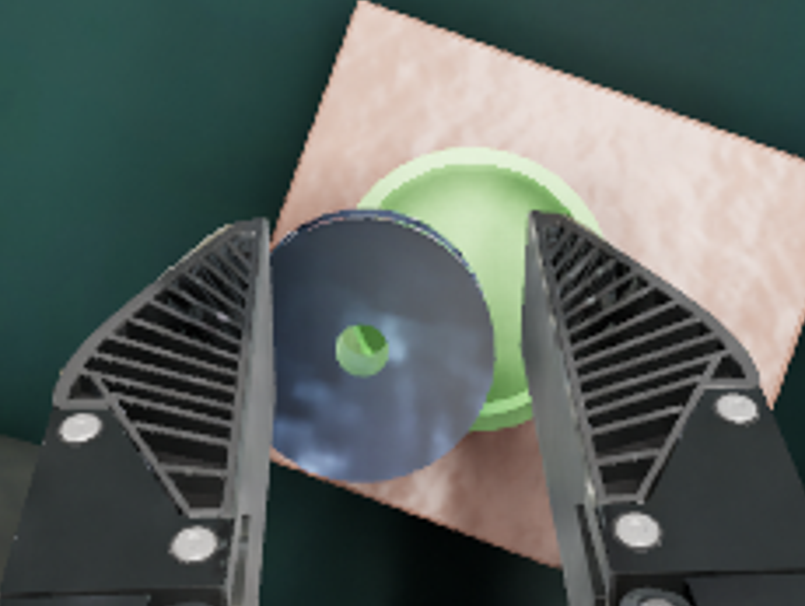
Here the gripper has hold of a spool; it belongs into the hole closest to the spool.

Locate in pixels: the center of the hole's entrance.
(471, 289)
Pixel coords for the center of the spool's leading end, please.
(365, 331)
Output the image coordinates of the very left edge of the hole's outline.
(346, 288)
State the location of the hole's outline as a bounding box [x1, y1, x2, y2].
[347, 164, 597, 414]
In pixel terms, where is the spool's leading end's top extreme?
(365, 206)
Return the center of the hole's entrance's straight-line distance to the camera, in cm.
22.7 cm
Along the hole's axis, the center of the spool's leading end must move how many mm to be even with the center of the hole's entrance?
Unclear when looking along the axis: roughly 6 to 30 mm. A side view would settle it.
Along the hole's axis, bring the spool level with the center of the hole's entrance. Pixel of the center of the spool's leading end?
(368, 319)
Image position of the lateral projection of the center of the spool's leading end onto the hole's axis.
(474, 299)
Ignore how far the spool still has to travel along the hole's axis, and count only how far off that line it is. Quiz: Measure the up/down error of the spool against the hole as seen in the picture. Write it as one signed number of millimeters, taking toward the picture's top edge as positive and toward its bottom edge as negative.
-5 mm
